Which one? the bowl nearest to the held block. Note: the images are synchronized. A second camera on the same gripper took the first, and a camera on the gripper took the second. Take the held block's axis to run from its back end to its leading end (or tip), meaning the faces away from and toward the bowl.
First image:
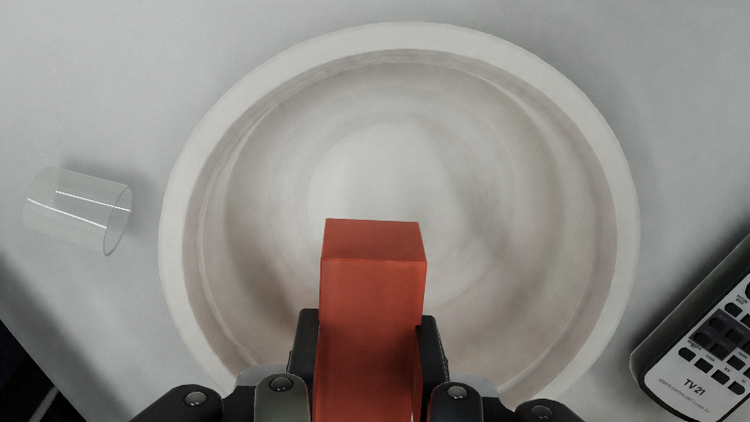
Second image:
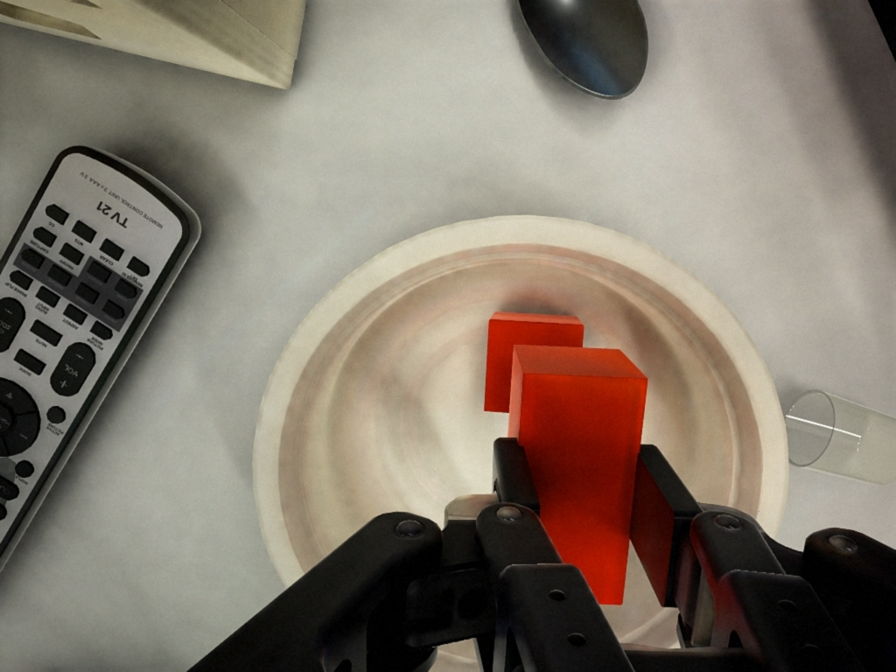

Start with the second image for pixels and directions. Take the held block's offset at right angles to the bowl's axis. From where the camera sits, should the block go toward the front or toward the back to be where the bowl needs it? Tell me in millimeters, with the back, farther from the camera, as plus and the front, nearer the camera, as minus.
+9 mm
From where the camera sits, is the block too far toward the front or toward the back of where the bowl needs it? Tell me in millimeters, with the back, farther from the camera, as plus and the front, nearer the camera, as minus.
-9 mm
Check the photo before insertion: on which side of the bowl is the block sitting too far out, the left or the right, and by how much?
The right, 14 mm
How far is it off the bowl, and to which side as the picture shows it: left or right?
14 mm to the right
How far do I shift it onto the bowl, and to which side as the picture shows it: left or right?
14 mm to the left
